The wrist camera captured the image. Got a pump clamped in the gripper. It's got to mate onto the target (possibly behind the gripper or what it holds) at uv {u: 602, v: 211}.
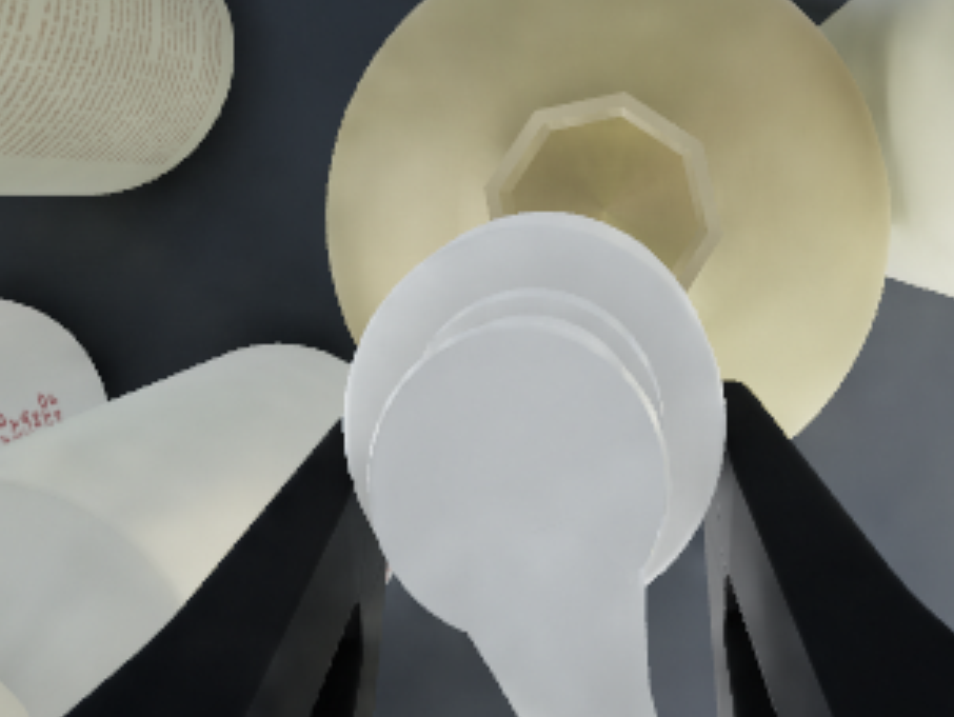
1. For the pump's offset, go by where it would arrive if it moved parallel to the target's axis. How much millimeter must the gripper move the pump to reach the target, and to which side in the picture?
5.0 mm to the right
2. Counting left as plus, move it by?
-5.0 mm
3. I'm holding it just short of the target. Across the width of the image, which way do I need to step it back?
To the right.
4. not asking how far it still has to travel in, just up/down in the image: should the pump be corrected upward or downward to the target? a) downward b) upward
b
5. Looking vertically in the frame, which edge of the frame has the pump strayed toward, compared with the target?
The bottom edge
